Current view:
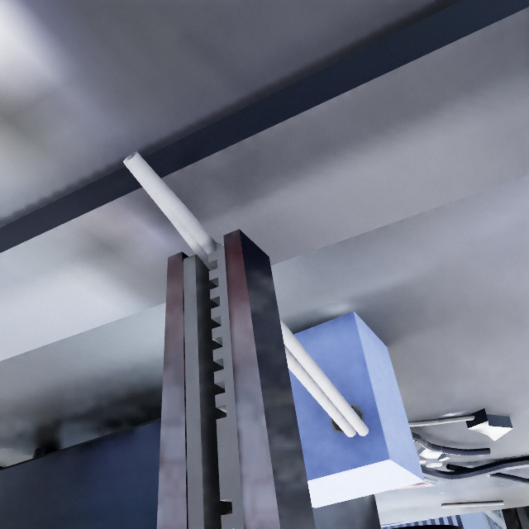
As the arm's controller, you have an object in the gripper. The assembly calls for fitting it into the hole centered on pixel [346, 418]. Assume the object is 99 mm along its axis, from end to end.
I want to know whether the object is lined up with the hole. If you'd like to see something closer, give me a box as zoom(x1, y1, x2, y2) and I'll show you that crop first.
zoom(300, 370, 430, 500)
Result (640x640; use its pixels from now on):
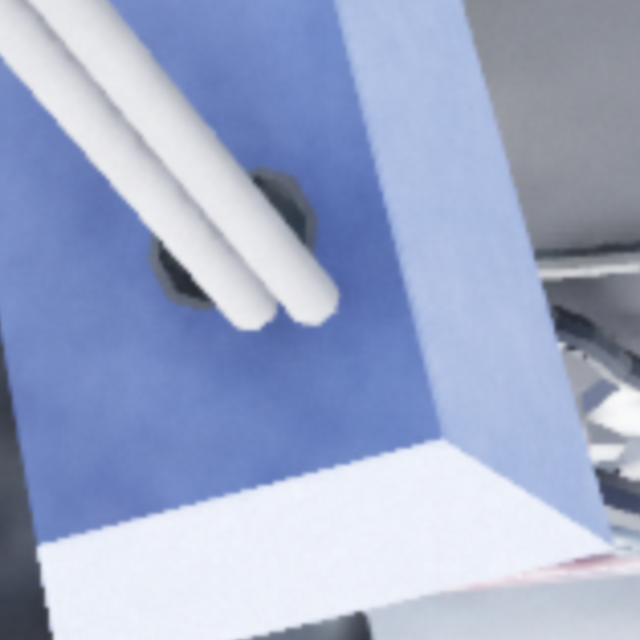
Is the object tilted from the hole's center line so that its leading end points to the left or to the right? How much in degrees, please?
1° right
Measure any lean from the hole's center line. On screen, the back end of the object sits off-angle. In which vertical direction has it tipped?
Up
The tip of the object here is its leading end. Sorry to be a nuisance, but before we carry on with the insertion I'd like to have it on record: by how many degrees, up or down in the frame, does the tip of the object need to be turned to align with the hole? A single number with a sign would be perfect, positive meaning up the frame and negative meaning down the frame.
+14°
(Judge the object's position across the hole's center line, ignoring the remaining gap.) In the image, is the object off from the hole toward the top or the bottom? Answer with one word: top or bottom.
bottom
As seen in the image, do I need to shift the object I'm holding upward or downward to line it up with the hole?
upward
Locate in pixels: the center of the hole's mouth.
(231, 238)
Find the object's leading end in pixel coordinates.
(287, 307)
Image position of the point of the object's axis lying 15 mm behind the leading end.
(175, 172)
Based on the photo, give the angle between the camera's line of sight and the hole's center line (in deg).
27
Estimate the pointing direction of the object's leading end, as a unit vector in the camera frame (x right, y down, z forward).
[0.50, 0.67, 0.55]
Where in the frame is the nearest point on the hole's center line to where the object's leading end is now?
(183, 206)
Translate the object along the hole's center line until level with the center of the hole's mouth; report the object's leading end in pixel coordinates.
(333, 337)
